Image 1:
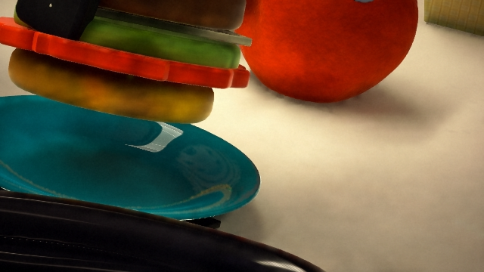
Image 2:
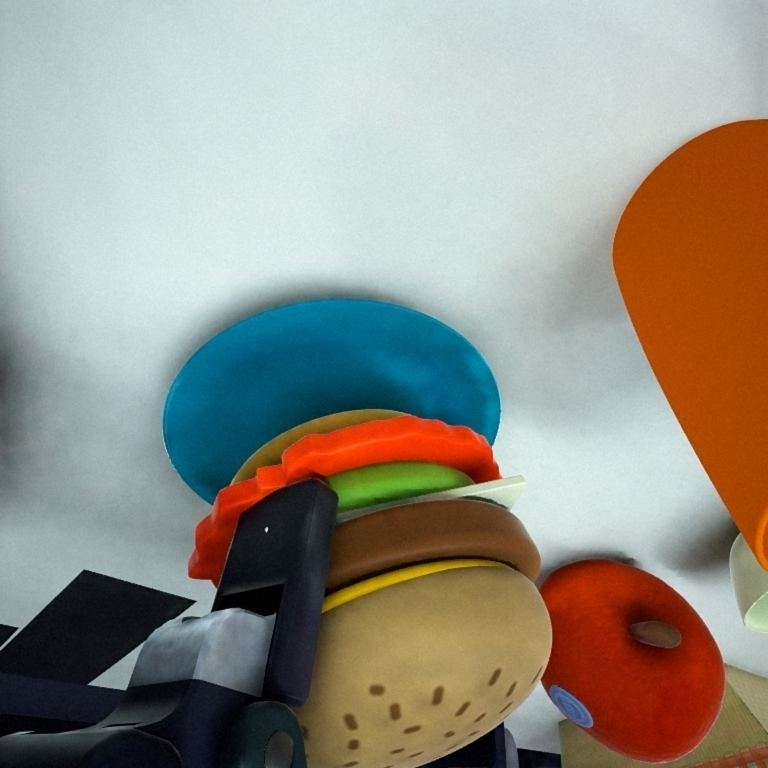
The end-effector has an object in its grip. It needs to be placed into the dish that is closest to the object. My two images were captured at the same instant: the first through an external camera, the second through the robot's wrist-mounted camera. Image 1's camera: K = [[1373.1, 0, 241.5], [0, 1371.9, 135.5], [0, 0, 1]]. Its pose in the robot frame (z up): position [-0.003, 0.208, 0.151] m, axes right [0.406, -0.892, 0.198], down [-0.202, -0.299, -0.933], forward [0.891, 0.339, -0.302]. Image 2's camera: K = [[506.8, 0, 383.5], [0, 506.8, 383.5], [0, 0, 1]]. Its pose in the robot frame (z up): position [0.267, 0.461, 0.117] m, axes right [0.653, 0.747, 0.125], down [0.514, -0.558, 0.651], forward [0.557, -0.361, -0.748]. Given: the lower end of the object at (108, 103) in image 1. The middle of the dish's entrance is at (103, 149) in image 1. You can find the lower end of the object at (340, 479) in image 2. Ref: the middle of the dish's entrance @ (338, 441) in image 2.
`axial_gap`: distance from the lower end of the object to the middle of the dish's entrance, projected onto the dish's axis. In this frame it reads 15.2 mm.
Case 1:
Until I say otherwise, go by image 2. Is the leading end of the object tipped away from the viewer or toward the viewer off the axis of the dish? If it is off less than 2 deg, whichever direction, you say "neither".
toward

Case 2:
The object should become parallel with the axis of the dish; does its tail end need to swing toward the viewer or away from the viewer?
toward

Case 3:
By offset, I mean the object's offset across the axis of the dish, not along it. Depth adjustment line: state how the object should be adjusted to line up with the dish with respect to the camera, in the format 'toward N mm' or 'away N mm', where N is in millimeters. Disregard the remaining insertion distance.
away 1 mm

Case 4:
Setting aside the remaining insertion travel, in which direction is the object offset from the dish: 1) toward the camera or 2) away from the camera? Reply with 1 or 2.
1
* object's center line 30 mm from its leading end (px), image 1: (127, 5)
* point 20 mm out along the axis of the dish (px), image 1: (114, 88)
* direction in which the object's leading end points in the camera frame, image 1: [-0.21, 0.97, 0.13]
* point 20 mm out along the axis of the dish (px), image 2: (343, 496)
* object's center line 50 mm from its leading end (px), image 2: (393, 673)
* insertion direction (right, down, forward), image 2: [-0.13, -0.65, 0.75]
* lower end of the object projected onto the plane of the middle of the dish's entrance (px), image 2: (337, 439)
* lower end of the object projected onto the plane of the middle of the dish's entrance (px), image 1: (99, 150)

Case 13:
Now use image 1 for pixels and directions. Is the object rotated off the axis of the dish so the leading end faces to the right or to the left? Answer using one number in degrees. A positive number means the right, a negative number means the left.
-1.2
